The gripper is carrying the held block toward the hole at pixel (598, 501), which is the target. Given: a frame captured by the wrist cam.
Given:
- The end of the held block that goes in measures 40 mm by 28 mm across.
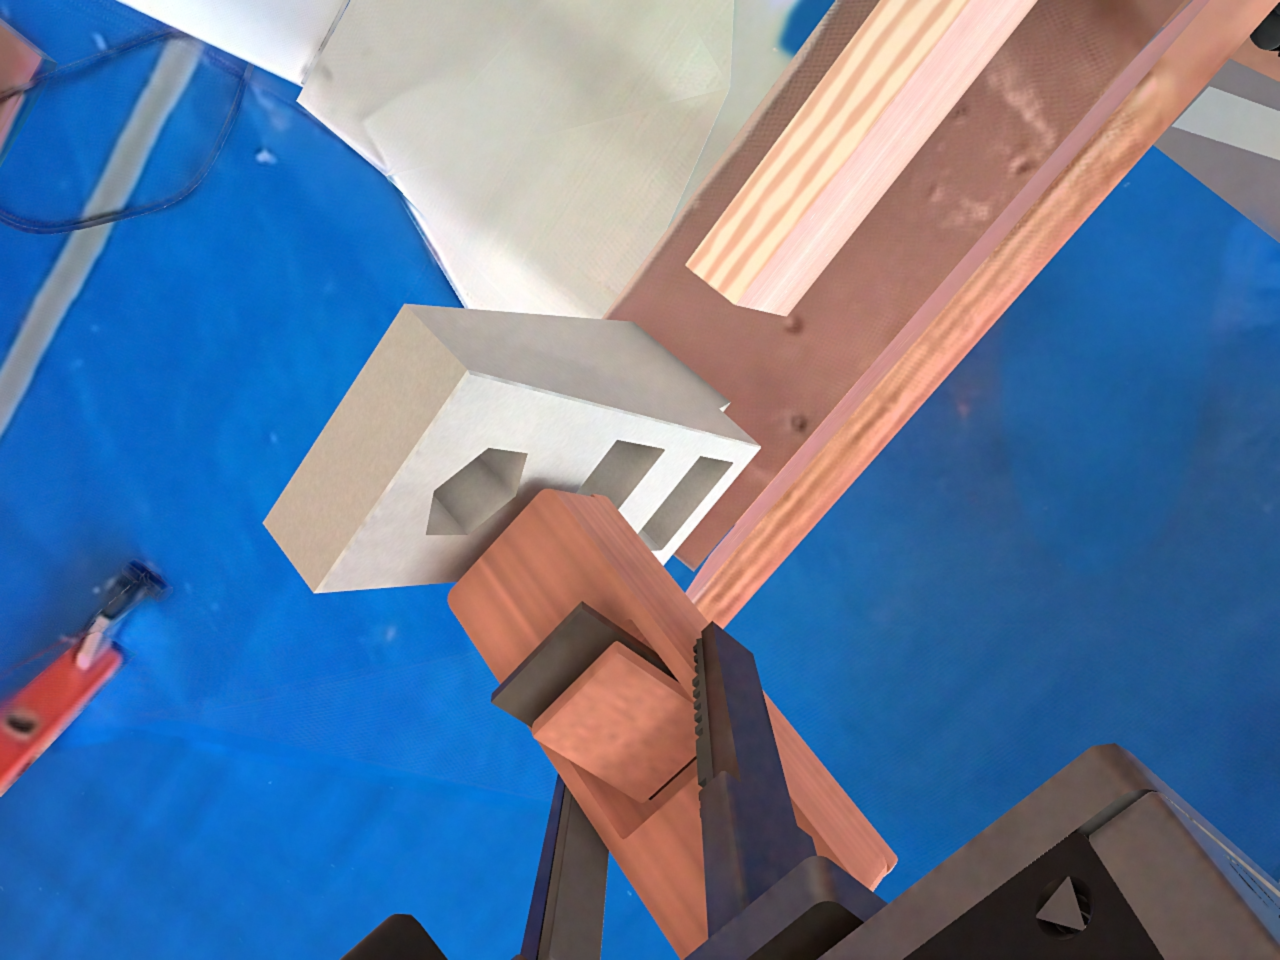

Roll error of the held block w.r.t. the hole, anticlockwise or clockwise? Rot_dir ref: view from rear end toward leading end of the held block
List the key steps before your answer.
Across its leading end, its midline runs from [479, 597] to [579, 489]
Matched to the hole, that would run from [481, 597] to [577, 488]
So it's rolled about 3° clockwise
Answer: Clockwise

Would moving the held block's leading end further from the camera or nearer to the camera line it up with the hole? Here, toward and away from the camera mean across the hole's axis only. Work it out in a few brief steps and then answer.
Leading end at [528, 544], hole at [598, 501]
Gap along the axis ≈ 4.1 mm
Pushed straight in, it lands at [518, 533]
Its miss has a component of 30.7 px nearer to the camera
Scale that way ≈ 1.55 px/mm
Offset = 30.7 / 1.55 = 19.8 mm
Answer: Further

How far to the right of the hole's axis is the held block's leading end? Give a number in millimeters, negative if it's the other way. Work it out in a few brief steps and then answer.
Leading end at [528, 544], hole at [598, 501]
Gap along the axis ≈ 4.1 mm
Pushed straight in, it lands at [518, 533]
Its miss has a component of 80.9 px to the left
Scale that way ≈ 3.77 px/mm
Offset = 80.9 / 3.77 = 21.5 mm
Answer: -21.5

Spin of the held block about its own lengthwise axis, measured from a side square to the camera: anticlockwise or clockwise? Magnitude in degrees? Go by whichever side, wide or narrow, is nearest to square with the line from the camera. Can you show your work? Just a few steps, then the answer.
Across its leading end, its midline runs from [479, 597] to [579, 489]
Square to the camera, that would run from [462, 592] to [591, 498]
So it's rolled about 26° anticlockwise
Answer: 26° anticlockwise

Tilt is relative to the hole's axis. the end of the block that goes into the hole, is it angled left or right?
right

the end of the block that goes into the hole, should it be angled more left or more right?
left
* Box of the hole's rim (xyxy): [527, 439, 665, 556]
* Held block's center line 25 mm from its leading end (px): [583, 620]
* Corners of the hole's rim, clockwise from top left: [617, 439], [665, 449], [583, 553], [527, 556]
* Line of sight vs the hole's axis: 67°
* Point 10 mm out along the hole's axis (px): [622, 525]
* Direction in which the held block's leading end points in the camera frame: [-0.59, -0.70, 0.40]
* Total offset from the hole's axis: 29.2 mm
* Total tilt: 5°
